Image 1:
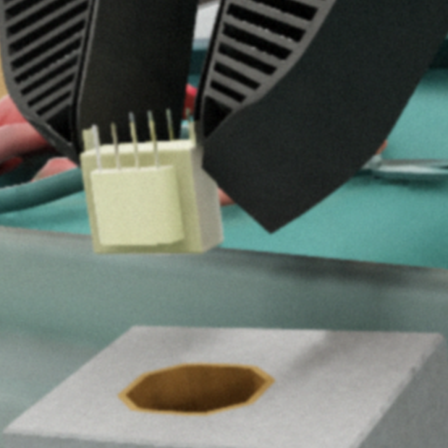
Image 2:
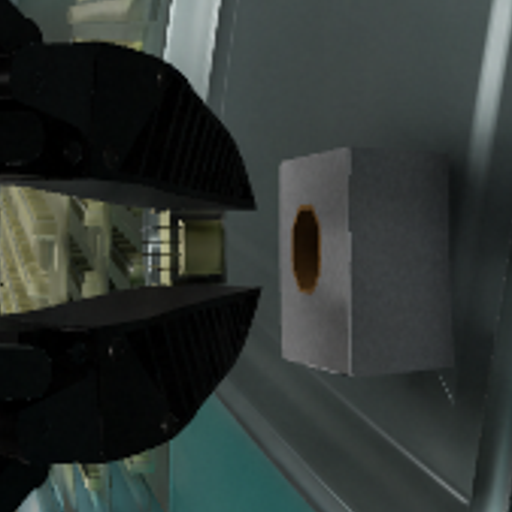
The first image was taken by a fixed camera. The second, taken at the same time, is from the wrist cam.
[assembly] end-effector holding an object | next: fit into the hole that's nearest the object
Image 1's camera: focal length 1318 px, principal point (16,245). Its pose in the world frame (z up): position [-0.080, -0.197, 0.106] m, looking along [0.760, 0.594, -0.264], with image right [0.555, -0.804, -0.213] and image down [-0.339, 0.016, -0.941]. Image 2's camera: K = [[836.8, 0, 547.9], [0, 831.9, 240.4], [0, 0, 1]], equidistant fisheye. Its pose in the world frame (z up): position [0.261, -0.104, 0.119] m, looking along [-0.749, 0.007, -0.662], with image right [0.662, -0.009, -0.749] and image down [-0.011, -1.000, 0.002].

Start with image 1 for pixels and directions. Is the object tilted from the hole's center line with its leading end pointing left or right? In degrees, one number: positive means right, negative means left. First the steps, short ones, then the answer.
Leading end at (158,249)
10 mm back along its center line: (148,178)
If it were straight, that would be at (145,180)
The difference has a component of 4.2 px right
At about 7.32 px/mm, that's 4.2 / 7.32 = 0.6 mm
Its rear end leans asin(0.6 / 10) = 3° that way, so its leading end points left
Answer: -3
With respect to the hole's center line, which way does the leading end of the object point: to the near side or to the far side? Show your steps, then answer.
If it were straight, the object would be seen about 73° from end-on
It's seen about 78° from end-on
Its rear end leans 78 - 73 = 5° to the far side, so its leading end points to the near side
Answer: near side
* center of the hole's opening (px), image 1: (194,387)
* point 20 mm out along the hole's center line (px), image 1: (169,257)
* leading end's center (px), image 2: (221,247)
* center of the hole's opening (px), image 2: (305,249)
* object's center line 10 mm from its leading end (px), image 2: (182,248)
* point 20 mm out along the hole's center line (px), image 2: (230,249)
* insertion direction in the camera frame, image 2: [0.75, 0.00, 0.66]
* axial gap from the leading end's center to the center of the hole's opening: 21.8 mm
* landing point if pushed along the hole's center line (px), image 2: (303,246)
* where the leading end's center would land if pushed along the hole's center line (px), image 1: (186,392)
